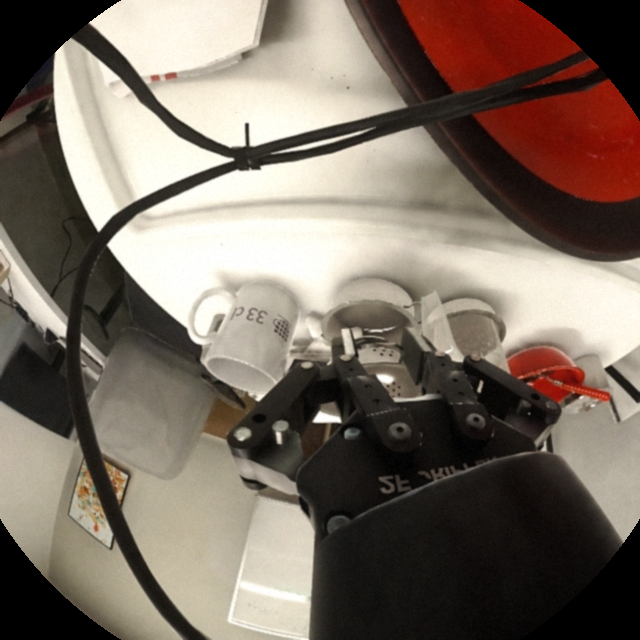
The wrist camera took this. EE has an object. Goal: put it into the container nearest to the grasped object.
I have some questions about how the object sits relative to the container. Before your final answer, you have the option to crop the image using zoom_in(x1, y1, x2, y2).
zoom_in(280, 240, 450, 410)
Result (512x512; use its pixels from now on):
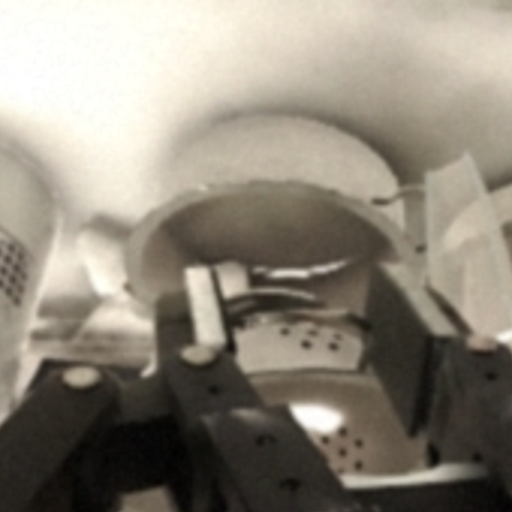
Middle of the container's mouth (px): (271, 283)
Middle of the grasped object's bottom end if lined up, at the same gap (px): (263, 369)
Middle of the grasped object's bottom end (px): (253, 348)
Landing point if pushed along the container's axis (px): (262, 260)
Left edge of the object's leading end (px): (158, 353)
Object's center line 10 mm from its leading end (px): (256, 376)

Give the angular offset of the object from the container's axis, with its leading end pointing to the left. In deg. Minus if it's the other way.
11

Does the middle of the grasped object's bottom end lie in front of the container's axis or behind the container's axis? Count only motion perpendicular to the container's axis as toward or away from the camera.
In front

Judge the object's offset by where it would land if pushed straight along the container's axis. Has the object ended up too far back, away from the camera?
No

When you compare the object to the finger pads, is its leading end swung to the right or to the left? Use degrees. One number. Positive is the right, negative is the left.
0

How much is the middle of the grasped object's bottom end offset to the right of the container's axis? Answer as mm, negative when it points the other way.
-3.8

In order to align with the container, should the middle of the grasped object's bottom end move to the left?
No
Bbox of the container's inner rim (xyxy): [138, 192, 407, 353]
